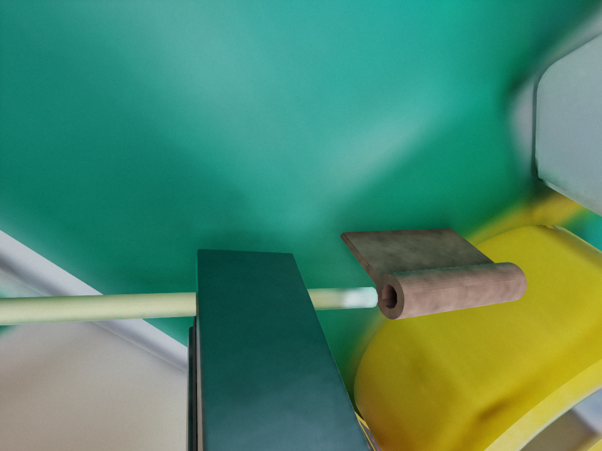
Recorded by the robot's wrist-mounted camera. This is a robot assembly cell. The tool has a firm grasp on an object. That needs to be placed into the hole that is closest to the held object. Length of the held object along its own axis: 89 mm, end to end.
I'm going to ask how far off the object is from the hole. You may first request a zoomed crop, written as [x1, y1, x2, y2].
[290, 250, 400, 360]
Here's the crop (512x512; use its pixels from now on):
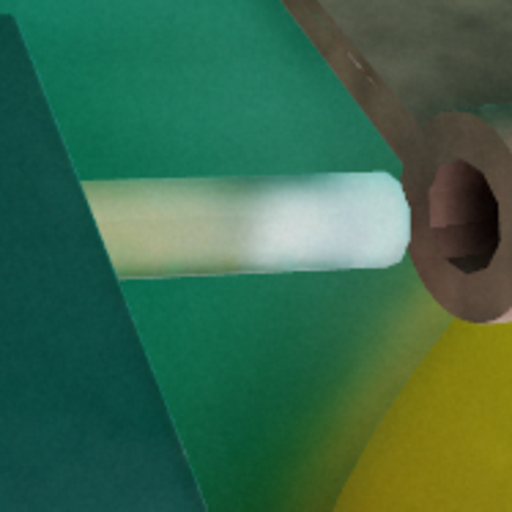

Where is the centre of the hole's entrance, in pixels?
[463, 216]

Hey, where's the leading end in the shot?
[386, 219]

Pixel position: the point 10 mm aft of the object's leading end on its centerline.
[227, 225]

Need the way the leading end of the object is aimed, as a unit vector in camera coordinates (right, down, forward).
[0.94, 0.03, 0.34]

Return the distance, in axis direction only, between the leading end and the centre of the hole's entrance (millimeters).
1.6

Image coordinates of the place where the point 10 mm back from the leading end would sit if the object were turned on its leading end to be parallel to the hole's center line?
[236, 237]

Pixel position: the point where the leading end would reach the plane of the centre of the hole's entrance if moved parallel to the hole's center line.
[408, 216]

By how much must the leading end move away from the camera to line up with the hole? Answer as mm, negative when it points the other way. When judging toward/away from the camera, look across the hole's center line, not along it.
-5.0

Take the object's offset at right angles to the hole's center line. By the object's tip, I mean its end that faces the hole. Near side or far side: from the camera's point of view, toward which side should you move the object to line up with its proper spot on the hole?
Near side

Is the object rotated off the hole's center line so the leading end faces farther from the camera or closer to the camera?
closer

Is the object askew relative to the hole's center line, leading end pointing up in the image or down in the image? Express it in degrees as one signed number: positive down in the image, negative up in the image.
4

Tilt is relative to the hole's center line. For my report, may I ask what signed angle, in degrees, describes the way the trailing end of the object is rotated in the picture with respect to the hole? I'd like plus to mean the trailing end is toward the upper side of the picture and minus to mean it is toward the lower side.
+4°
